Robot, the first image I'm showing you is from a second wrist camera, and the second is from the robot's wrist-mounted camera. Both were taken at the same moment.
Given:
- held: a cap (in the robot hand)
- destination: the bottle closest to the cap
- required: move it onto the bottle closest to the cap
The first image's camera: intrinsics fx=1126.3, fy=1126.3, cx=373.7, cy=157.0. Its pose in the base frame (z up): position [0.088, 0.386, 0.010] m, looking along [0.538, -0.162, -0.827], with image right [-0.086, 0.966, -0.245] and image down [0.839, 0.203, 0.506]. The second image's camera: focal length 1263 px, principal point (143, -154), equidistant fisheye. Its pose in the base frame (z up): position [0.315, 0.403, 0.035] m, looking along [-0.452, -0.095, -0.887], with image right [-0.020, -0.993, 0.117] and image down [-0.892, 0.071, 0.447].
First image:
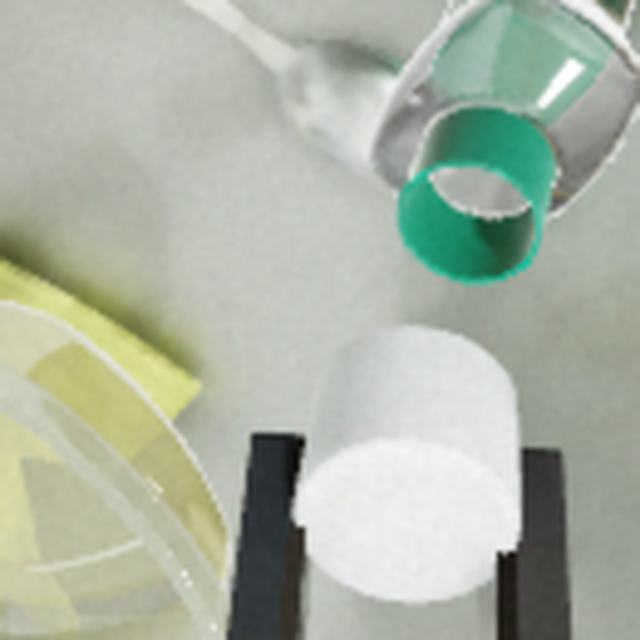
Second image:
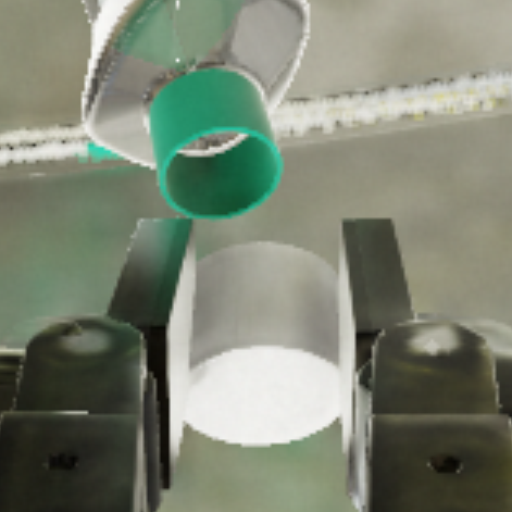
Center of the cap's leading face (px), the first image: (415, 406)
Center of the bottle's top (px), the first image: (468, 224)
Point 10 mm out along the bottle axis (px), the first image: (454, 267)
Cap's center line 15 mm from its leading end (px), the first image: (407, 505)
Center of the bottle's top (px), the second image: (221, 175)
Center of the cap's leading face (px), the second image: (258, 296)
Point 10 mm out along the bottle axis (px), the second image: (231, 217)
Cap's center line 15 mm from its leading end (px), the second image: (261, 381)
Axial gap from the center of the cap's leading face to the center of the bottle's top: 3.14 cm
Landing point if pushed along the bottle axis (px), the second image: (221, 154)
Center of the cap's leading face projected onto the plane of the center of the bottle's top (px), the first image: (463, 250)
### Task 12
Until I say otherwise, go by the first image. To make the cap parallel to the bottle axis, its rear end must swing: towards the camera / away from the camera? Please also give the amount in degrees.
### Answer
Away, 3.6°
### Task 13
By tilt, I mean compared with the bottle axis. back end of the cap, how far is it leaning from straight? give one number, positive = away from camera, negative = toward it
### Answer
-3.6°
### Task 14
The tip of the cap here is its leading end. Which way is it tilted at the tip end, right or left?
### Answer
left
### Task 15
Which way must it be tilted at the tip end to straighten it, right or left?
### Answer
right
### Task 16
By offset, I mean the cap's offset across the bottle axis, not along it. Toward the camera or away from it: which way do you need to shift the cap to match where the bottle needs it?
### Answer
Toward
